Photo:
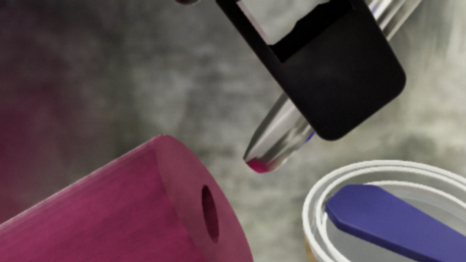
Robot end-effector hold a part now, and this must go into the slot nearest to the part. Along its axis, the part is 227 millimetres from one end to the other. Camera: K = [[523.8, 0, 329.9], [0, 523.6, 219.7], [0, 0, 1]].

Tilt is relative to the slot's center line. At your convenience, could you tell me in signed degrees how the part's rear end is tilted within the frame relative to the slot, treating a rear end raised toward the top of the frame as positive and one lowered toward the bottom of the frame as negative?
+19°
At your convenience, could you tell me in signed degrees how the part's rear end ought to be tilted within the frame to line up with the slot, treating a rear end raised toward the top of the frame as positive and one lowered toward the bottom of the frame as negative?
-19°
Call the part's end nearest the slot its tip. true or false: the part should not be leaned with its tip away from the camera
true
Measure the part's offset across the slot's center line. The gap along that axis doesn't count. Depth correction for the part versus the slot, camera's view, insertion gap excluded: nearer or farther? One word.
farther
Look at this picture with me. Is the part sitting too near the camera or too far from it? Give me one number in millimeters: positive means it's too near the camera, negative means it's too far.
+4.5 mm
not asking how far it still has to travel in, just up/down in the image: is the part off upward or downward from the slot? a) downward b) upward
b
